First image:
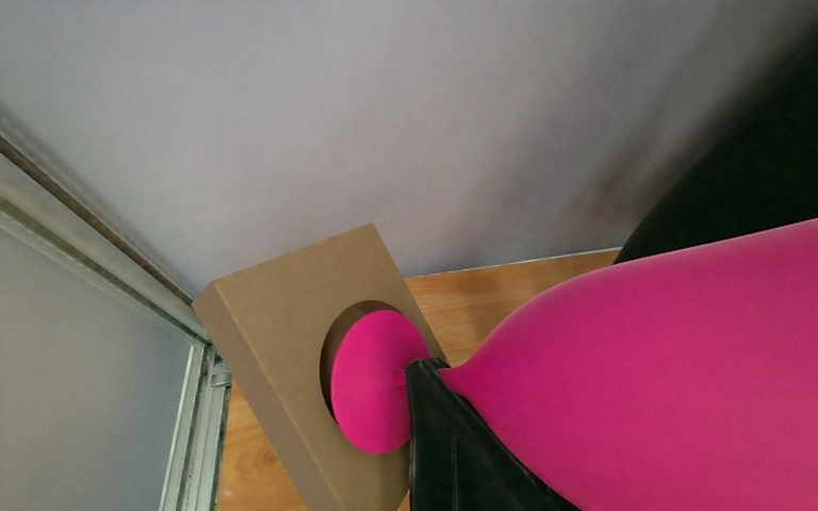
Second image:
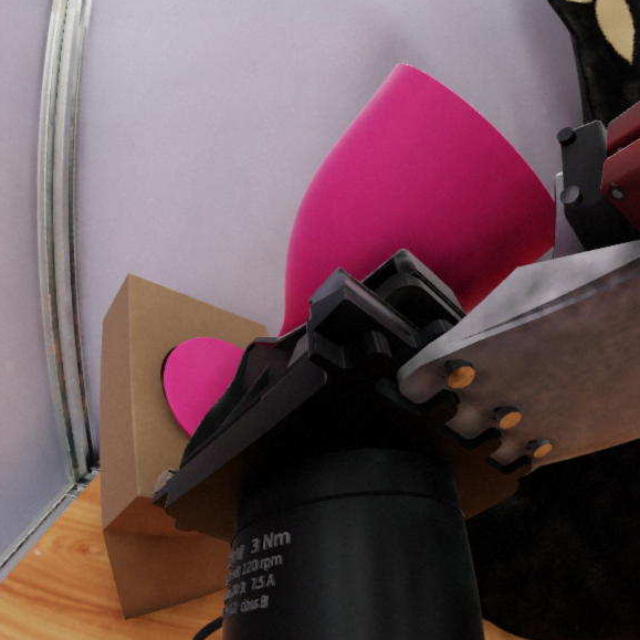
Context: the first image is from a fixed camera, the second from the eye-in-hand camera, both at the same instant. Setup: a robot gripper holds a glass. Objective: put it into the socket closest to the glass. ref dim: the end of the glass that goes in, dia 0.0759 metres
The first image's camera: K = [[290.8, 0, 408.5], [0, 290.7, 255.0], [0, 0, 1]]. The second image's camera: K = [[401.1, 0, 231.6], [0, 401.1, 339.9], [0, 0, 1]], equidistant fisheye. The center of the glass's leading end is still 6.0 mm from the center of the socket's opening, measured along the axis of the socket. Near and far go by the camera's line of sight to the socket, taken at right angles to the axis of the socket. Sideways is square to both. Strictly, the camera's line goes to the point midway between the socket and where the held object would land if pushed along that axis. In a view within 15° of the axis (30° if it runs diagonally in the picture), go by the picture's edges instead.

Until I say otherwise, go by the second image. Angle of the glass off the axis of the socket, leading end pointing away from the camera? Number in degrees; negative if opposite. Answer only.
6

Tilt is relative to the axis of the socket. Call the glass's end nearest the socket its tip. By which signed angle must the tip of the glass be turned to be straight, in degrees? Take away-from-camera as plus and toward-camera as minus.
-6°

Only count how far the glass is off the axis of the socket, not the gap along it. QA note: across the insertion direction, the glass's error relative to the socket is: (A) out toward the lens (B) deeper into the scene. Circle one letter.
A
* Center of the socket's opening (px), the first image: (380, 364)
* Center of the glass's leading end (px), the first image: (387, 376)
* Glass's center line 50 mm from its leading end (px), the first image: (457, 379)
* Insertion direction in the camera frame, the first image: [-0.69, 0.35, 0.63]
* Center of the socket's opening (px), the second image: (226, 397)
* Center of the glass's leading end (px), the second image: (228, 397)
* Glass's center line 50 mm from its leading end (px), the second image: (288, 341)
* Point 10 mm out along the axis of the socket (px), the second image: (236, 386)
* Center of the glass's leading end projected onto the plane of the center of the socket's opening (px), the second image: (222, 404)
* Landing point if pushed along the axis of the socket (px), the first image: (380, 377)

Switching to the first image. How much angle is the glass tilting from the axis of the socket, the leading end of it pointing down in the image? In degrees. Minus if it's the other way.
-6

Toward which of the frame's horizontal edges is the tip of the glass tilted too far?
Toward the top edge
